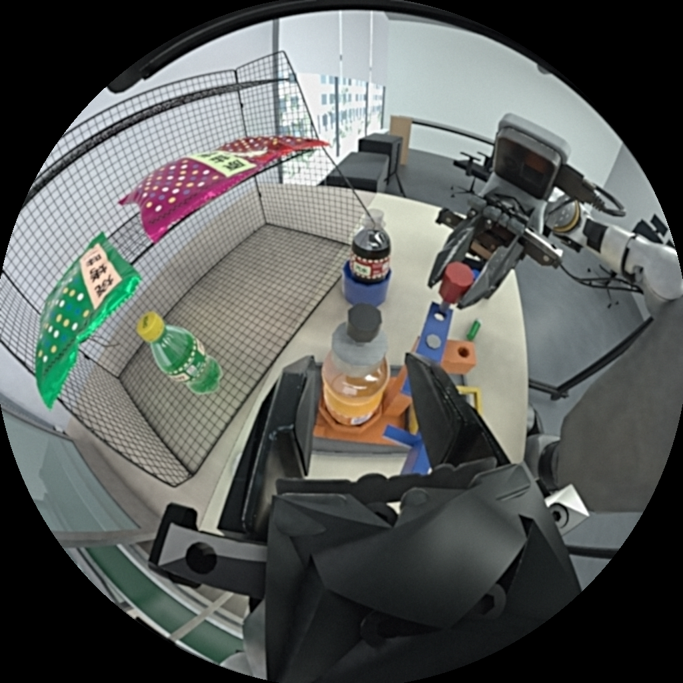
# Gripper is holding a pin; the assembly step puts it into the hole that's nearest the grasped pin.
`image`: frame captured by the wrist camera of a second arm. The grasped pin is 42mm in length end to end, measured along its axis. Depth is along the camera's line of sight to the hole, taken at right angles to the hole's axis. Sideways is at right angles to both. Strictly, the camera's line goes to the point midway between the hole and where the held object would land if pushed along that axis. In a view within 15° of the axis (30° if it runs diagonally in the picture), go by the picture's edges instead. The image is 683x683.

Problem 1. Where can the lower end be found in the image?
(442, 310)
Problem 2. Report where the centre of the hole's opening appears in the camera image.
(440, 314)
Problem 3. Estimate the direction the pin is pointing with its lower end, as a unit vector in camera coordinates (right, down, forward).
[0.11, 0.39, 0.91]
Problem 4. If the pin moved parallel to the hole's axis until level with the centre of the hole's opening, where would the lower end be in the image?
(441, 312)
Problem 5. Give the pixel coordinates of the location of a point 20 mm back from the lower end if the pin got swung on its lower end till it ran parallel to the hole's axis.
(452, 291)
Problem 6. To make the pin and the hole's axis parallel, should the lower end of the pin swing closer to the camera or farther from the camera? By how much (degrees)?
9° closer
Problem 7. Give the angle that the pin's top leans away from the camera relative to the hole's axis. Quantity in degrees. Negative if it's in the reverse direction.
-9
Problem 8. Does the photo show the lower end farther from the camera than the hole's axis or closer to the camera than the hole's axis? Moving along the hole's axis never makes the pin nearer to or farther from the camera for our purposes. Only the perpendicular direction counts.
farther
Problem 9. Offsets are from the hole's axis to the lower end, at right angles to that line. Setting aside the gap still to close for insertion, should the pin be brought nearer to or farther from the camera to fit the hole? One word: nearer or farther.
nearer
